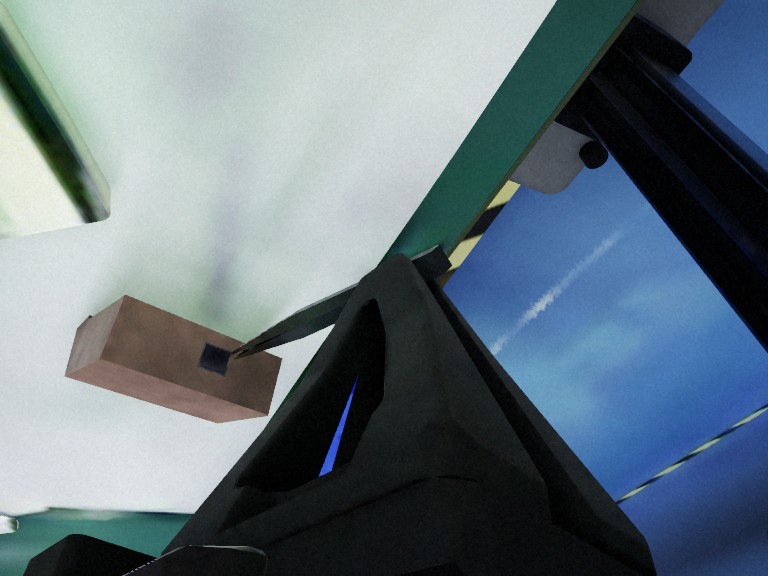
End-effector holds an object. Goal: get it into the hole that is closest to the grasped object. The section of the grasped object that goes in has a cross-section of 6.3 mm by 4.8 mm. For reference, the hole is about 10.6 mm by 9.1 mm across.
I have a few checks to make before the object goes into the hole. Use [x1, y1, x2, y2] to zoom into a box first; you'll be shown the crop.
[140, 260, 300, 420]
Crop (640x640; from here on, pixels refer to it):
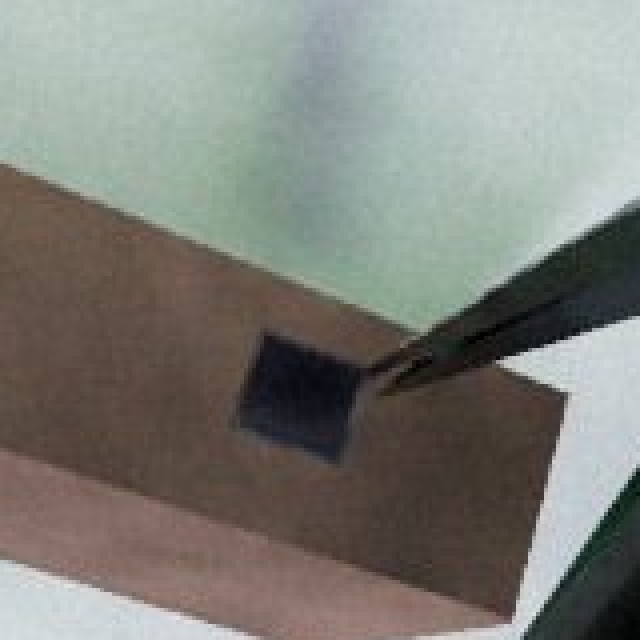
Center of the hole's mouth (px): [300, 397]
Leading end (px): [392, 370]
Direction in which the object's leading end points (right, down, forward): [-0.68, 0.31, 0.66]
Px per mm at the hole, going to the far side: 9.8
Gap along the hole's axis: 27.2 mm
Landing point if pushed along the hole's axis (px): [252, 415]
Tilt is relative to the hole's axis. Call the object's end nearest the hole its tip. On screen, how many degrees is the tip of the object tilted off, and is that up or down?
4°, down
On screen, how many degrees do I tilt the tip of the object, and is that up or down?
4°, up
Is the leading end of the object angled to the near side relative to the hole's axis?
Yes
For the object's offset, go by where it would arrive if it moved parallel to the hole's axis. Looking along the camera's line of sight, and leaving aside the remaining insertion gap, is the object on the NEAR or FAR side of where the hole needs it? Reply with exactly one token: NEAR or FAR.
NEAR
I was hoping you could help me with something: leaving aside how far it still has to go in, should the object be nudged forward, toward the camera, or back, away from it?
back
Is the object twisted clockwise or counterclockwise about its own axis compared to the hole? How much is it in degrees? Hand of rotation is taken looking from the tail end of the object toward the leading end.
37 degrees clockwise
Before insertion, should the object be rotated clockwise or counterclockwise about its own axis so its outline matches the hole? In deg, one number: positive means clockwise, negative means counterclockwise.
-37
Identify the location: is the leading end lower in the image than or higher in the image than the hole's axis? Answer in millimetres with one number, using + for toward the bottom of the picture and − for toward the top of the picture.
0.2
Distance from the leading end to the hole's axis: 5.2 mm
